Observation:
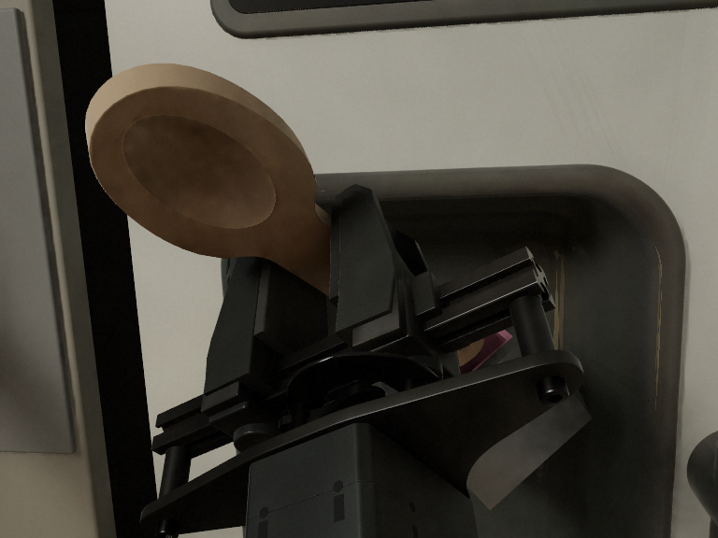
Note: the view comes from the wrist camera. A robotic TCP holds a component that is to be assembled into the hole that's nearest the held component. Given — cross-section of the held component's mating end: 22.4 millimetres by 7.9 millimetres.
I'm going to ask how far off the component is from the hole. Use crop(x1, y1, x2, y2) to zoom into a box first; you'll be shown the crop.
crop(410, 280, 560, 430)
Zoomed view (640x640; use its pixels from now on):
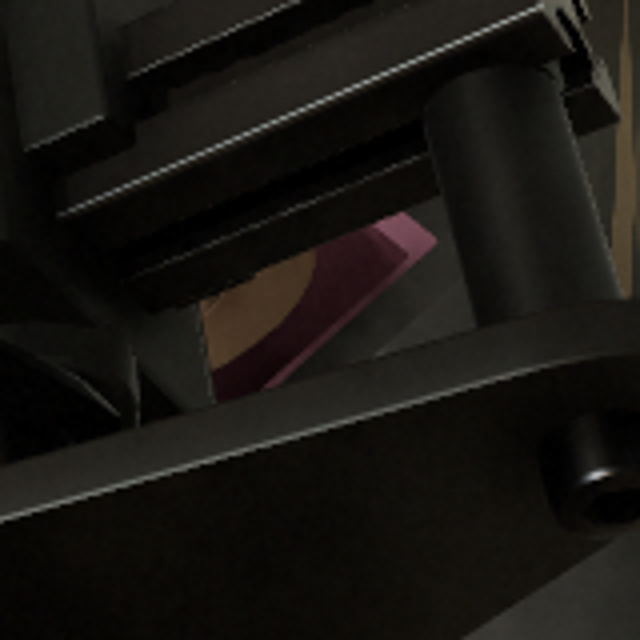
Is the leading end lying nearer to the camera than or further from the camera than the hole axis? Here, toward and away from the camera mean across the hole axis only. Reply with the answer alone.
Nearer
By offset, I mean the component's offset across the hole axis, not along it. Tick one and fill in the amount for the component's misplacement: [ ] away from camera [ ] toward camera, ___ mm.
Toward camera, 3 mm
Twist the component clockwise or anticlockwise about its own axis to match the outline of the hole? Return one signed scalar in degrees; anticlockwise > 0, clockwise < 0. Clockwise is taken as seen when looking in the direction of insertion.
+16
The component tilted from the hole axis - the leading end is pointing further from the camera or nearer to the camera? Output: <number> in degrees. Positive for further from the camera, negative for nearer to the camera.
+21
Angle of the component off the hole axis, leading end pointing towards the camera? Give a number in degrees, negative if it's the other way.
-21
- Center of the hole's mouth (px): [274, 325]
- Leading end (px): [224, 314]
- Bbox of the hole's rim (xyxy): [142, 207, 411, 447]
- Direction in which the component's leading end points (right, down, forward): [0.53, 0.39, 0.75]
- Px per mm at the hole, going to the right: 12.0
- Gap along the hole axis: 7 mm
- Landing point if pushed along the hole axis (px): [265, 367]
